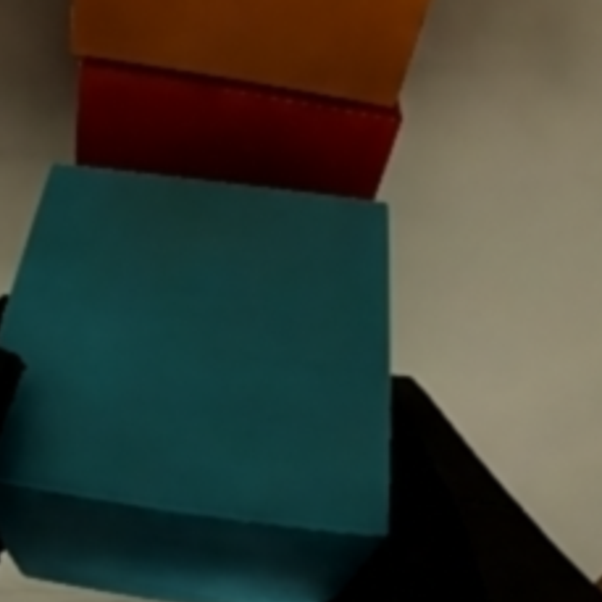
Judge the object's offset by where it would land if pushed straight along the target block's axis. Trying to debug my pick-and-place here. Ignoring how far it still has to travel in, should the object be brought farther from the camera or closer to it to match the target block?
Closer
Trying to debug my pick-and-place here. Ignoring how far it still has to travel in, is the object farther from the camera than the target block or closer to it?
Farther
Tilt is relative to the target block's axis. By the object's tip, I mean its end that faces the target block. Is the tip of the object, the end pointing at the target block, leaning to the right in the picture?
Yes
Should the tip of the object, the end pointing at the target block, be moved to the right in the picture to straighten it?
No
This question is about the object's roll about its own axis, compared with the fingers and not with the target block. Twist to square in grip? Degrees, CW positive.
+9°
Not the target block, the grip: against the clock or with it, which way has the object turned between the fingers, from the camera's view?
against
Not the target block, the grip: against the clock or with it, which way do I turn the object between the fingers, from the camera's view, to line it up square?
with
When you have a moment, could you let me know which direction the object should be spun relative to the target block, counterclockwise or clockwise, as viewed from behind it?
Clockwise
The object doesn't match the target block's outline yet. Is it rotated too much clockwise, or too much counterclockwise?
It's rotated too much counterclockwise.
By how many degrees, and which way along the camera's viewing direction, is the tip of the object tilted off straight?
10° toward the camera
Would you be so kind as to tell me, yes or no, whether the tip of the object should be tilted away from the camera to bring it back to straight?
Yes
